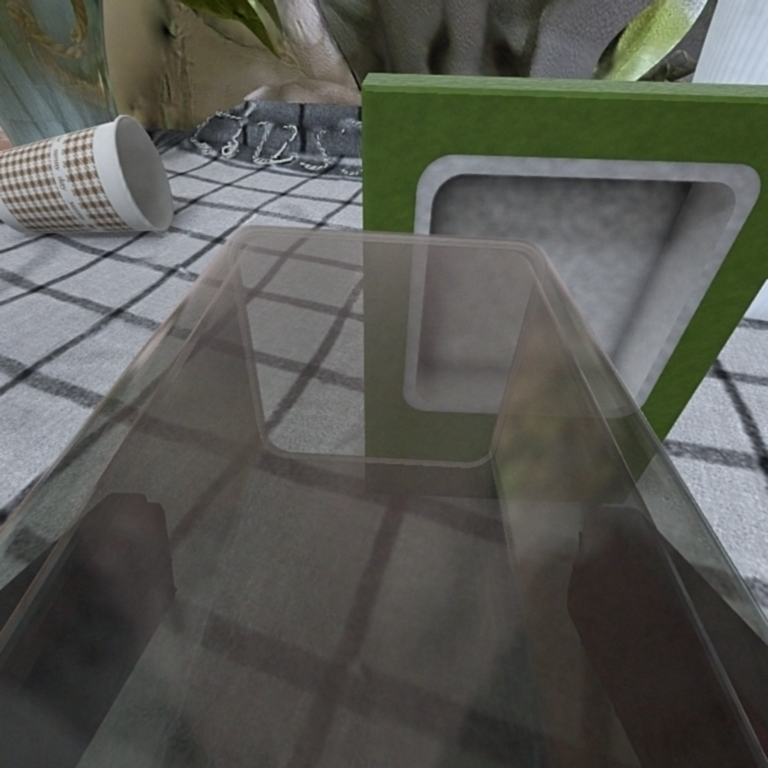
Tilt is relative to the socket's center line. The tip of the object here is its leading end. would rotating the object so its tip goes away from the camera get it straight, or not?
no

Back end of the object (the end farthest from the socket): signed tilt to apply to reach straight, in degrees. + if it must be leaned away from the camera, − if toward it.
3°

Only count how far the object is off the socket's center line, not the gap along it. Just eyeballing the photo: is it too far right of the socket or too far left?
It's too far left.

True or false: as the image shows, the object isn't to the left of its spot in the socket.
False
